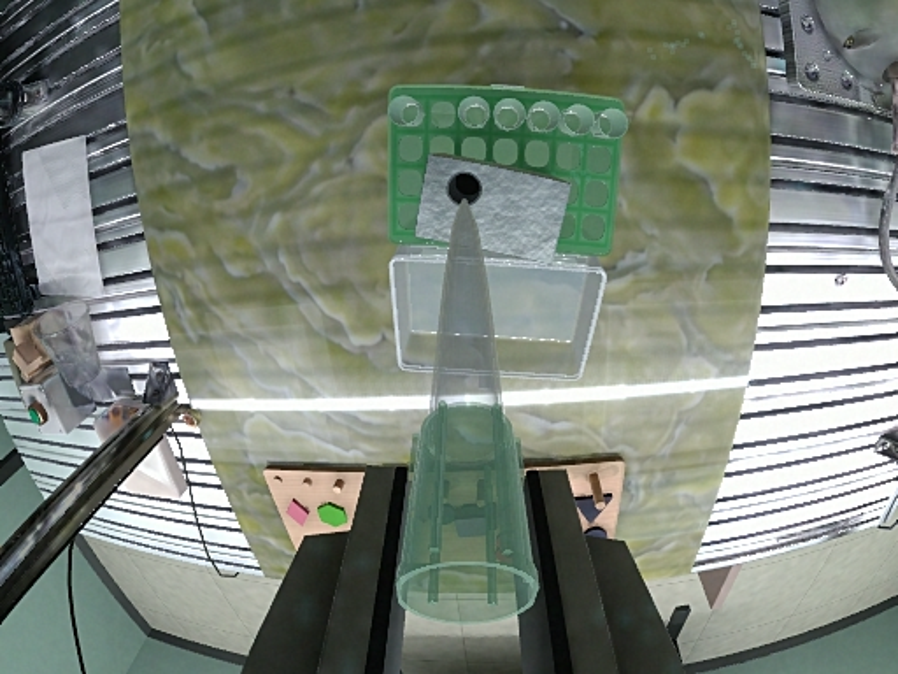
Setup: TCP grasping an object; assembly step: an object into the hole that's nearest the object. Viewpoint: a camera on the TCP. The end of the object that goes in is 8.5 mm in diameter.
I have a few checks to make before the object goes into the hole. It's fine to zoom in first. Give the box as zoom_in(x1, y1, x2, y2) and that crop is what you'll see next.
zoom_in(410, 110, 590, 290)
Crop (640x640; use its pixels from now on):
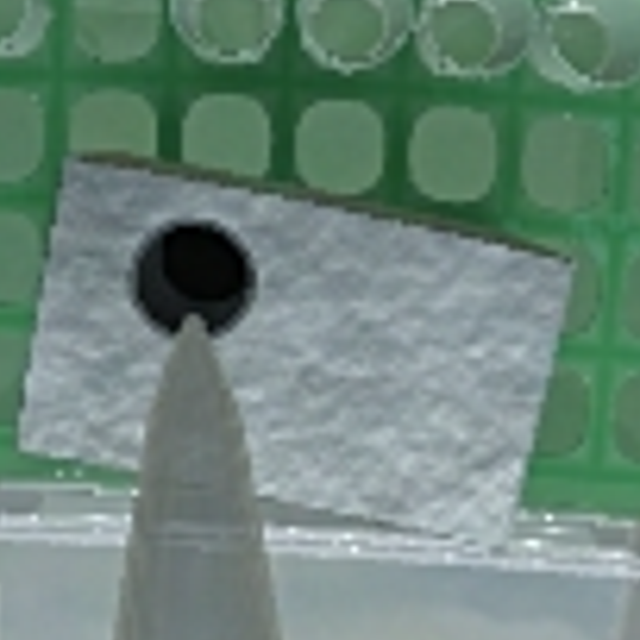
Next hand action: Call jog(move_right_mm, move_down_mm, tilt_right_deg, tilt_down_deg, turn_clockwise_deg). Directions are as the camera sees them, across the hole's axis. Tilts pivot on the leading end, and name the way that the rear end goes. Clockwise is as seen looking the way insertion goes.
jog(-0.6, -3.9, -3, -8, 0)
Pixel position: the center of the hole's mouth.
[192, 280]
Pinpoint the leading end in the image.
[192, 323]
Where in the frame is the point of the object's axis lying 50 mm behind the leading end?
[195, 481]
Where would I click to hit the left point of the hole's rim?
[135, 280]
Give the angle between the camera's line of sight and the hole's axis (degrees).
6 deg
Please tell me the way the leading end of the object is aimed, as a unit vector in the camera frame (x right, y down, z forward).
[0.03, -0.52, 0.85]
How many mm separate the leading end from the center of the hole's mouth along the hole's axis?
Unclear from nearly end-on: roughly 0 to 20 mm. A look from the side would help.
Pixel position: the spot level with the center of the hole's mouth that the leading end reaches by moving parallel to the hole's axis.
[197, 314]
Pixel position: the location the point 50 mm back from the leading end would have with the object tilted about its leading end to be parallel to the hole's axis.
[158, 394]
